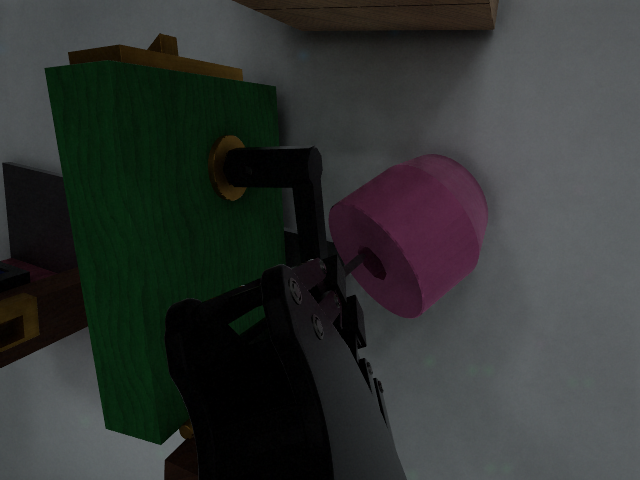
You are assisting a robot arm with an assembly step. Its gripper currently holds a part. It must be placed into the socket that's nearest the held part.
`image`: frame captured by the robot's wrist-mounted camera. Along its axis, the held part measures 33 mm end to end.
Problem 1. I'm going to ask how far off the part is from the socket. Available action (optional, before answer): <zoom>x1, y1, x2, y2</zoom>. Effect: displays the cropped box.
<zoom>310, 190, 440, 320</zoom>
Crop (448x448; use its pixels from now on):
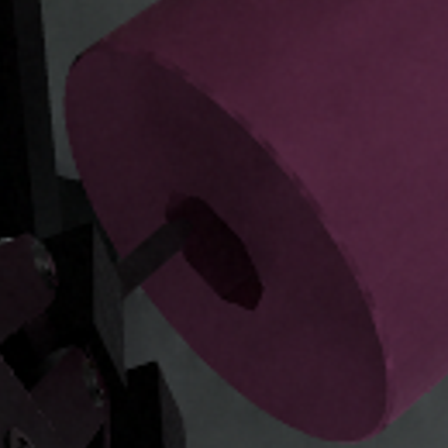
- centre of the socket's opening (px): [212, 250]
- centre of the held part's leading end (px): [188, 222]
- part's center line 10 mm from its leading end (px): [128, 274]
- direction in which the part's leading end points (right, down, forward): [0.69, -0.54, 0.48]
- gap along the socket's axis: 3 mm
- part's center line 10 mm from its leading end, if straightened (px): [120, 273]
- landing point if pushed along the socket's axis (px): [211, 205]
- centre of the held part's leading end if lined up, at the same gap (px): [191, 267]

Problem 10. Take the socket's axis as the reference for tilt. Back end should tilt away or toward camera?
away

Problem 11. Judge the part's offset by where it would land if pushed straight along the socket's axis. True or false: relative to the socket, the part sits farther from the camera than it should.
False

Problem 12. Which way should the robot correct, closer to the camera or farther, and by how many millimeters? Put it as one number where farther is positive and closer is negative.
+8 mm

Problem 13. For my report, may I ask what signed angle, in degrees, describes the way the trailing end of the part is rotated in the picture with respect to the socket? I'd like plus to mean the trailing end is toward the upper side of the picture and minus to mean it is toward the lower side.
-4°

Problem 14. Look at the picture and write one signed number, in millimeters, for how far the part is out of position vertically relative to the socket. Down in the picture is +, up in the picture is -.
-4 mm
